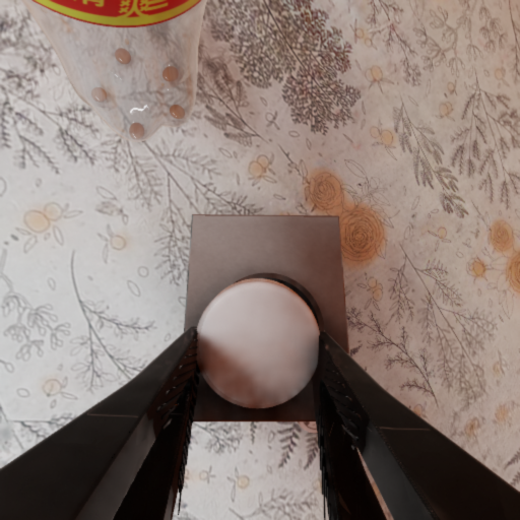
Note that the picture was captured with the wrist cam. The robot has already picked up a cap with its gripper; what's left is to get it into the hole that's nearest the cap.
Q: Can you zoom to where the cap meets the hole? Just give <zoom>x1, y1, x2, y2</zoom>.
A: <zoom>140, 220, 350, 430</zoom>
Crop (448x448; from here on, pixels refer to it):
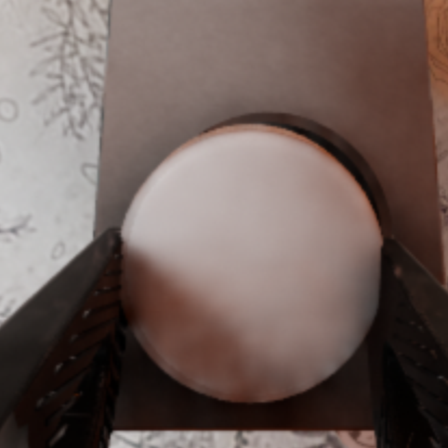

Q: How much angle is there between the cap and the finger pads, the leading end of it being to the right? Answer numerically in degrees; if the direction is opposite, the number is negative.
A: 0

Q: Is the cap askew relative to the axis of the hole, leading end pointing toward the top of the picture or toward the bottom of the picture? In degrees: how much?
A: Up, 13°

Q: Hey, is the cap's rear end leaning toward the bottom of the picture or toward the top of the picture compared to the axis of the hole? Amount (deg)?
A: Down, 13°

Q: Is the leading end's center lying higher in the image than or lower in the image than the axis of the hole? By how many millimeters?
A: Lower, 2.3 mm

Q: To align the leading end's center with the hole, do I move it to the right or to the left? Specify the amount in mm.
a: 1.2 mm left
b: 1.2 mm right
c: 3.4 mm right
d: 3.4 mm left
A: c

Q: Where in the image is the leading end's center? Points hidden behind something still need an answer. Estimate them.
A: (250, 245)

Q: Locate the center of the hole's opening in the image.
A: (270, 232)

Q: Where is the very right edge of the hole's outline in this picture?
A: (392, 232)

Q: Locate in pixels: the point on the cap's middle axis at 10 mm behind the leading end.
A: (250, 259)

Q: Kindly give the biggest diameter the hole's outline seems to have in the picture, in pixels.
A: 255 px

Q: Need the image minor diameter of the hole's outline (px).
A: 245 px

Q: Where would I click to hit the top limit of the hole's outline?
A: (269, 112)

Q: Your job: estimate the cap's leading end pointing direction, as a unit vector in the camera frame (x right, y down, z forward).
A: [-0.02, 0.05, 1.00]

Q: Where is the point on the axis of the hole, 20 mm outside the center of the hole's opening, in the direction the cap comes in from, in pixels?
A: (276, 225)

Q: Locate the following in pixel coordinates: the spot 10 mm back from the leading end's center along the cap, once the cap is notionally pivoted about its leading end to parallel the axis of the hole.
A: (251, 243)

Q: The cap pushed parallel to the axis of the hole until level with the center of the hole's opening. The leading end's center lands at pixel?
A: (250, 246)
